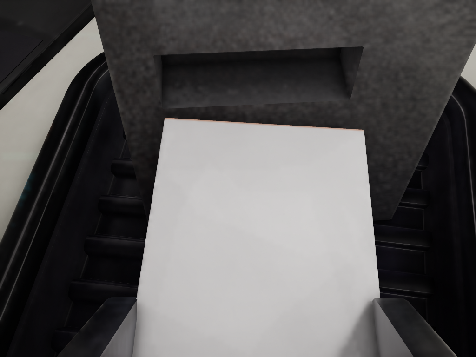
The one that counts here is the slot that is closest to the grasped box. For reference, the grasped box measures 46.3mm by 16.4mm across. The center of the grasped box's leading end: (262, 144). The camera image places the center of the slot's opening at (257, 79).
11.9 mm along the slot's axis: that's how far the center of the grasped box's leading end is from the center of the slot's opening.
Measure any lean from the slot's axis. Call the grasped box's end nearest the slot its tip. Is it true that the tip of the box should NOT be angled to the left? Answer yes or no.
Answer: no

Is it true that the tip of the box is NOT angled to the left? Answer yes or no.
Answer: yes

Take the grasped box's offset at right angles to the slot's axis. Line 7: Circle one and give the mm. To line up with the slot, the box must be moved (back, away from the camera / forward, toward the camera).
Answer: Forward, toward the camera, 10.1 mm

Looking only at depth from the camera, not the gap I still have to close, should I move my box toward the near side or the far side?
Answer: Toward the near side.

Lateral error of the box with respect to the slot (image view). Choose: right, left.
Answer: Left

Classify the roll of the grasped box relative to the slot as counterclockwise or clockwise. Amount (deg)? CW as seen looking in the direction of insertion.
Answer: 1 degree clockwise

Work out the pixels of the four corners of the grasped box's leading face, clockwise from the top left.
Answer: (164, 116), (364, 128), (349, 168), (169, 157)

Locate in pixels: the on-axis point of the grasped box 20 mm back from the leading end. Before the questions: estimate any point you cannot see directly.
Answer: (259, 215)

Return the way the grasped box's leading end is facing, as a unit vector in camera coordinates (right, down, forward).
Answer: [0.05, -0.84, 0.55]

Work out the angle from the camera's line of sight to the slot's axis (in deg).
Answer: 46

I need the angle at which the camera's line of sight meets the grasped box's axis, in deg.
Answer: 53

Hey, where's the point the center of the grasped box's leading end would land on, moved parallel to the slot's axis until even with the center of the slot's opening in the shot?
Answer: (257, 107)

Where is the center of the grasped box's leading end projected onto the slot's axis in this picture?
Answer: (262, 116)
